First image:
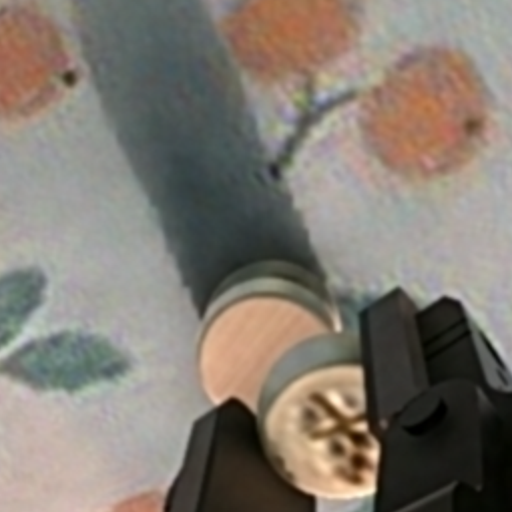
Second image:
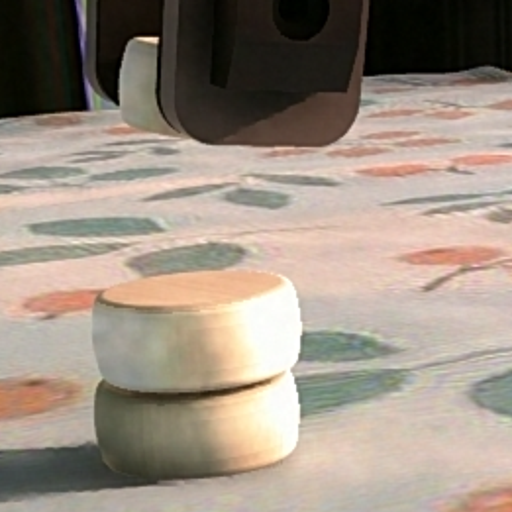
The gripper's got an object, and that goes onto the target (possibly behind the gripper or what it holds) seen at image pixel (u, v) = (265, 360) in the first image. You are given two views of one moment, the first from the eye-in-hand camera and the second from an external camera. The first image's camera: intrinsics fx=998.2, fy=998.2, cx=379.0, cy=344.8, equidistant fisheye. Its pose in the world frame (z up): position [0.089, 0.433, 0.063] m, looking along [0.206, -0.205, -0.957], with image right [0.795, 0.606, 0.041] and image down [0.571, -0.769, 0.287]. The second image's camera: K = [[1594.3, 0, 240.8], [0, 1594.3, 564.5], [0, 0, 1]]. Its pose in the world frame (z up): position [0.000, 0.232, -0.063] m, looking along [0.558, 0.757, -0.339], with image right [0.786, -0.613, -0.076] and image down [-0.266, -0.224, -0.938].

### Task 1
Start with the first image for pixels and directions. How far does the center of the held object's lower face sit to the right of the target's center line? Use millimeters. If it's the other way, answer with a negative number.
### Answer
12.3
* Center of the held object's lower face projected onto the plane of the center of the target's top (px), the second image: (228, 267)
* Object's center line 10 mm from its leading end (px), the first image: (342, 433)
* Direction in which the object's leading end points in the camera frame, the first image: [-0.08, -0.46, 0.89]
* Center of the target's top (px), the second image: (192, 286)
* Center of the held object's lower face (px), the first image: (339, 398)
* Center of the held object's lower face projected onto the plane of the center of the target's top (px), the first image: (339, 365)
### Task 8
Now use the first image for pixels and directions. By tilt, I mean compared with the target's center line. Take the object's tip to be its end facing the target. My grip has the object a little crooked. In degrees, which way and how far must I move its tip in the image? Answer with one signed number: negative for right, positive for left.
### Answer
-4°
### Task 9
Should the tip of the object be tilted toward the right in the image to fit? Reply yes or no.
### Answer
yes
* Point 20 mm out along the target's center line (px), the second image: (177, 111)
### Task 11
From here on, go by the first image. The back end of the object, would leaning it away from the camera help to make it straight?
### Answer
No
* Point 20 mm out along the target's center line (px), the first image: (256, 401)
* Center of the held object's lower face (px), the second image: (218, 134)
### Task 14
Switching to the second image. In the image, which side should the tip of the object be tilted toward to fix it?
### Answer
Right
